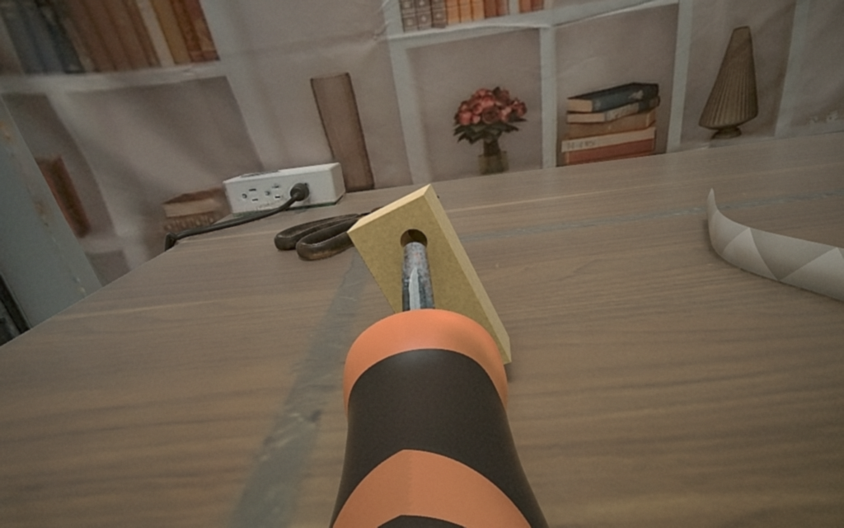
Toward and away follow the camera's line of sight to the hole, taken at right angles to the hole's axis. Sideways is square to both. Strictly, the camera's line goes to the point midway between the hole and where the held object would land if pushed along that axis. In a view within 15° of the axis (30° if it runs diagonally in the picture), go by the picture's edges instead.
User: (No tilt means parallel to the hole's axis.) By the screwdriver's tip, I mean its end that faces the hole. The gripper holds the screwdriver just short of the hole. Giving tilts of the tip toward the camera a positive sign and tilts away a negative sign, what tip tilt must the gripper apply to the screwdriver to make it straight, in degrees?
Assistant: -3°
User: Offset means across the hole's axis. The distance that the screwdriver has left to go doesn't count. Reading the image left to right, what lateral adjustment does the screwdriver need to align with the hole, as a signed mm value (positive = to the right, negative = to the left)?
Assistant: -2 mm
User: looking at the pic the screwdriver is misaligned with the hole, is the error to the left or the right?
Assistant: to the right
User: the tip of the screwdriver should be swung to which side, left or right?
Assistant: right
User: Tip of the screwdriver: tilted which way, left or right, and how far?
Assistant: 14° to the left
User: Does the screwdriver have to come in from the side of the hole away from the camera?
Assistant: No
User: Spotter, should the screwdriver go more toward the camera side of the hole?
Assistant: No
